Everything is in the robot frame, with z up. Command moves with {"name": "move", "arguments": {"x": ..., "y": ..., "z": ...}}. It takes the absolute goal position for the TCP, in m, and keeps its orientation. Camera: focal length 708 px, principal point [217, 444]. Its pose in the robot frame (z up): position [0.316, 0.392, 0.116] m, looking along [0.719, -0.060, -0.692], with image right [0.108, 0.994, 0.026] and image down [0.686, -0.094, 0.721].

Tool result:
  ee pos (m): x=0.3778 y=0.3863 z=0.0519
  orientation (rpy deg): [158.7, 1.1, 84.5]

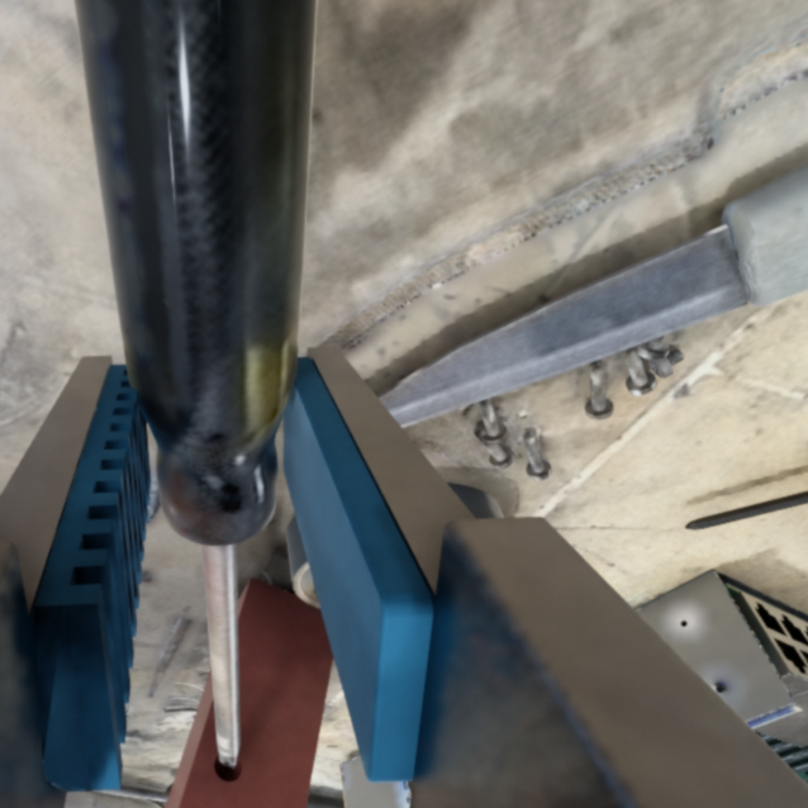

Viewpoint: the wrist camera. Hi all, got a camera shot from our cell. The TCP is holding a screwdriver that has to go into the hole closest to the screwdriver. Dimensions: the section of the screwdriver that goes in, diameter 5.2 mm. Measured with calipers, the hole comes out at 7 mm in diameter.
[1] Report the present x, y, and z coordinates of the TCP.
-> x=0.3778 y=0.3863 z=0.0519
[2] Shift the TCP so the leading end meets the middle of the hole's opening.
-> {"name": "move", "arguments": {"x": 0.3800, "y": 0.3857, "z": 0.0516}}
